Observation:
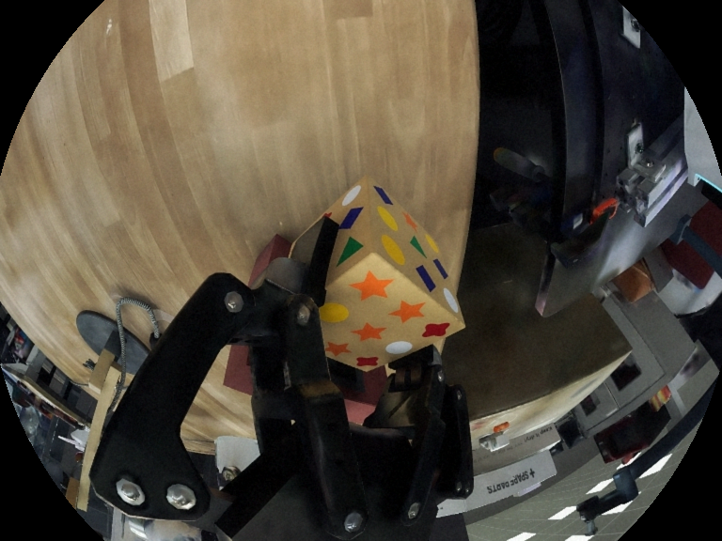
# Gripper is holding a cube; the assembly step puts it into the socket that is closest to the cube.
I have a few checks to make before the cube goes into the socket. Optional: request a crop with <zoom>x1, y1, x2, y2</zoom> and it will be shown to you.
<zoom>160, 150, 490, 480</zoom>
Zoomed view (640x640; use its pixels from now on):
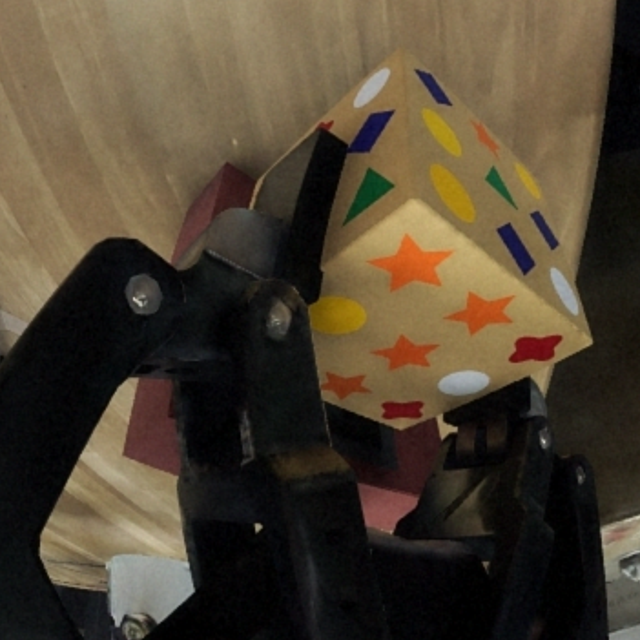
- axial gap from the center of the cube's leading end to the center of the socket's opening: 21.1 mm

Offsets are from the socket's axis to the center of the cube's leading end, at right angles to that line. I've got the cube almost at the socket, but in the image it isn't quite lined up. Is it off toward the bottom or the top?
top

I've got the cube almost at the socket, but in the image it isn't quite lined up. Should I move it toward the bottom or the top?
bottom
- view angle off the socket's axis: 53°
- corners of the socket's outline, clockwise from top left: [238, 237], [366, 314], [383, 452], [215, 388]

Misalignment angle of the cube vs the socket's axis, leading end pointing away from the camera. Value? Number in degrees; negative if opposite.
7
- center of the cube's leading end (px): [324, 304]

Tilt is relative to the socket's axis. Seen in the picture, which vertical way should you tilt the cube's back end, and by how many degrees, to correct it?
Up, 4°

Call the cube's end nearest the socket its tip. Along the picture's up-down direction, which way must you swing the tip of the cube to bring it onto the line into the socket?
Downward
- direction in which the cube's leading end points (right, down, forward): [-0.71, 0.51, 0.48]

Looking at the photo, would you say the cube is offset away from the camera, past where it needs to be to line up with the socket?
No

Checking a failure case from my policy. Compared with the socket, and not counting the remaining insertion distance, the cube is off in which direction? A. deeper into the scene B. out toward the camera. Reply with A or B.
B
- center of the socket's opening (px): [306, 344]
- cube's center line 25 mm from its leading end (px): [391, 258]
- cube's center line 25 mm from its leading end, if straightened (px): [391, 249]
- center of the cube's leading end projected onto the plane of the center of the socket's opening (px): [276, 343]
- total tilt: 8°
